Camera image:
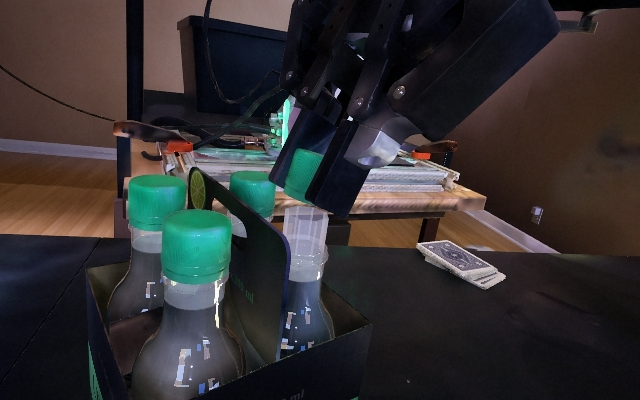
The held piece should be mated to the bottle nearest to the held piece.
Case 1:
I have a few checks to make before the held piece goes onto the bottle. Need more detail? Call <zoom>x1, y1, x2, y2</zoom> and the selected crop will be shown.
<zoom>250, 150, 360, 260</zoom>
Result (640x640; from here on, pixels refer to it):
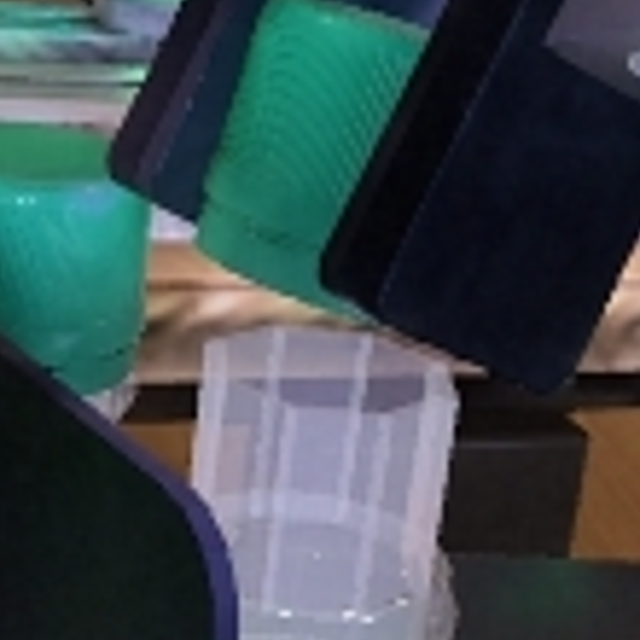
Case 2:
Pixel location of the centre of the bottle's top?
x=330, y=369
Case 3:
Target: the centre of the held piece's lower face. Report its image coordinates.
x=347, y=288
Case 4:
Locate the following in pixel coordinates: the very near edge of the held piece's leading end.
x=347, y=318
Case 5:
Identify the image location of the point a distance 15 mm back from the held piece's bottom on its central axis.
x=404, y=106
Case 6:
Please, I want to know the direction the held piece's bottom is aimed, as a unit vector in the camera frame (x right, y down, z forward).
[-0.30, 0.94, 0.16]
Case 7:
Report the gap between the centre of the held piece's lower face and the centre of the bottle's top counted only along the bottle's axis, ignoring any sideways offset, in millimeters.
6.9 mm
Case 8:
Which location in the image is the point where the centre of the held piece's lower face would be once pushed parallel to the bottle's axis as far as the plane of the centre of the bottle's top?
x=336, y=370
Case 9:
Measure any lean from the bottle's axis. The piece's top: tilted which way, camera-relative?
Away from the camera.
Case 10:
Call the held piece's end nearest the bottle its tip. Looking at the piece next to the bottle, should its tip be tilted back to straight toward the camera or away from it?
Its tip should be tilted back away from the camera.
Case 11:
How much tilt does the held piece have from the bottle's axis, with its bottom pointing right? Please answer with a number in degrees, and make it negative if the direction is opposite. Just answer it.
-10
